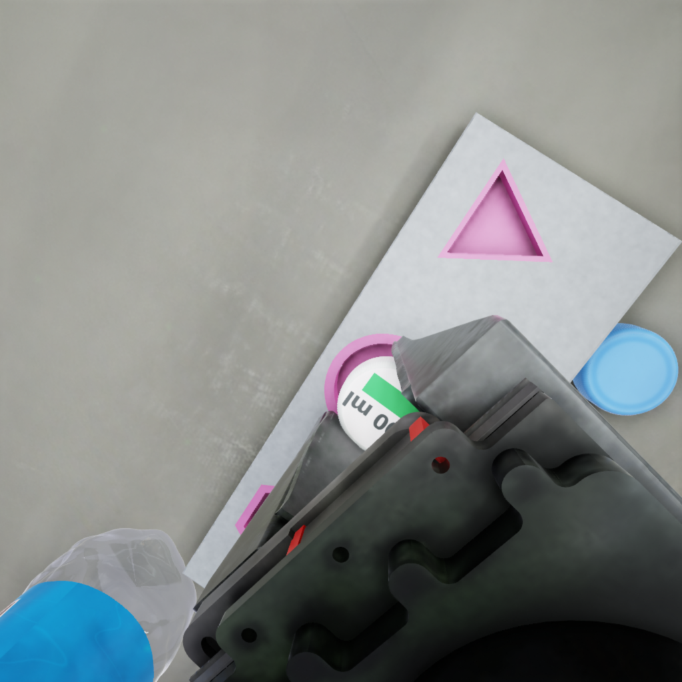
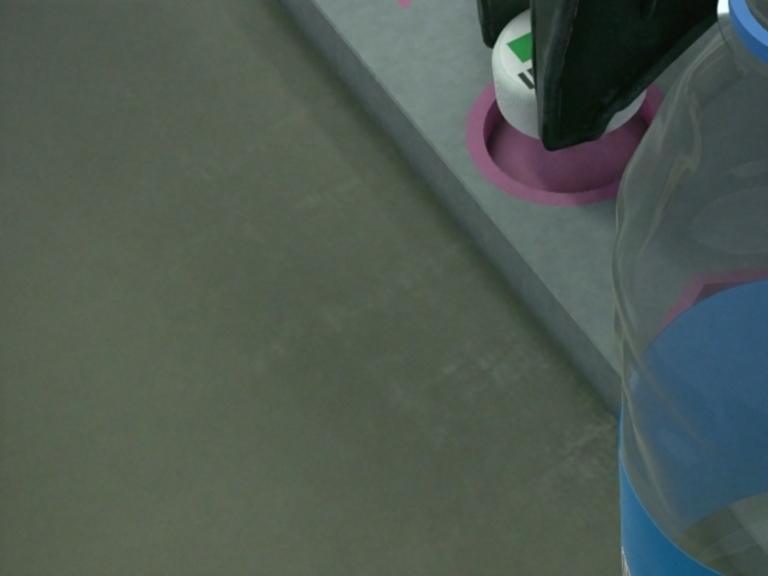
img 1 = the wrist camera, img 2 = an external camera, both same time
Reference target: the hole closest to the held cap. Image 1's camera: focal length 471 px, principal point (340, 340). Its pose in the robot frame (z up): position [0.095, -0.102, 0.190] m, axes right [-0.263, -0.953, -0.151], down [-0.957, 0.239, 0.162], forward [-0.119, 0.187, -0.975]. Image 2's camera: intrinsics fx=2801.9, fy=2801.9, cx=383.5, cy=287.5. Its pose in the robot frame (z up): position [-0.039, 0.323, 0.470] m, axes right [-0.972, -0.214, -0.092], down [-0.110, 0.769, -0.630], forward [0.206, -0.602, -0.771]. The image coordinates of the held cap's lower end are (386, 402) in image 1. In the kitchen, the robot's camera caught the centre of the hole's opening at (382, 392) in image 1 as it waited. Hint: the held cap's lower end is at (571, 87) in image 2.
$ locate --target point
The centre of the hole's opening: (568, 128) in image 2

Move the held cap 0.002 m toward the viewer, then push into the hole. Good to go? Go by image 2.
No. Swing the held cap's back end 3 degrees to the right, pivoting on its leading end. Then make that move, and slide it straight in.
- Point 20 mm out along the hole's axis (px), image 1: (379, 408)
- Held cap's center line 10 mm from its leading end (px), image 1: (385, 408)
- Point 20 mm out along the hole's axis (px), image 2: (564, 64)
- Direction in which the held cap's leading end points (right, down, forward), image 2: [0.15, 0.65, 0.75]
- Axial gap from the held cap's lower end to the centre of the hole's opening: 0.011 m
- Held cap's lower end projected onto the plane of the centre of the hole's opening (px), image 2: (573, 122)
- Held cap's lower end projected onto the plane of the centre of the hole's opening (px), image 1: (388, 393)
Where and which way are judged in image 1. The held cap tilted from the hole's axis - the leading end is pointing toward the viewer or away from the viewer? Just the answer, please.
Away
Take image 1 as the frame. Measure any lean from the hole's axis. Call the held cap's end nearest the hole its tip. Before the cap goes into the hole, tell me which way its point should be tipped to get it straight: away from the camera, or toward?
Toward
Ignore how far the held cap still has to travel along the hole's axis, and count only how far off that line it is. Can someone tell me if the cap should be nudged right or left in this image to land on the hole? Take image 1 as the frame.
It should be nudged left.
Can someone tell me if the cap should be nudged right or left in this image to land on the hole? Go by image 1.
It should be nudged left.
